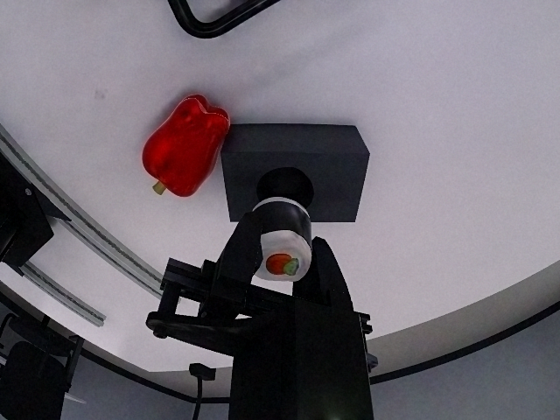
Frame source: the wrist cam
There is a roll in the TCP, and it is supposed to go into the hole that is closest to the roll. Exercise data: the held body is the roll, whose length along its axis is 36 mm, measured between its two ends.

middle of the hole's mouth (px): (286, 192)
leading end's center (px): (280, 219)
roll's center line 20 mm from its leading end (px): (280, 245)
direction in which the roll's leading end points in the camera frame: [0.01, -0.65, 0.76]
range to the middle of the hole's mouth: 18.4 cm
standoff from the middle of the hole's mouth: 26.8 mm
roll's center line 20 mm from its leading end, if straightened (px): (280, 245)
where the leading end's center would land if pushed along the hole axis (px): (280, 190)
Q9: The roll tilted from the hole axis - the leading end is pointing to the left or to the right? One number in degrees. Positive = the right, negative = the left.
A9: 0
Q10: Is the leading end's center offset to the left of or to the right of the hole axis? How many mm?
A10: 3.5 mm left
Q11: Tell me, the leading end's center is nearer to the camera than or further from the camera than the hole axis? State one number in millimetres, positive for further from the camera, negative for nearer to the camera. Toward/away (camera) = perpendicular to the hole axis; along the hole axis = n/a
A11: -1.6
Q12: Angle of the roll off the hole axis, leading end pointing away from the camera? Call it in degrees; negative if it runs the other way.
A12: 0
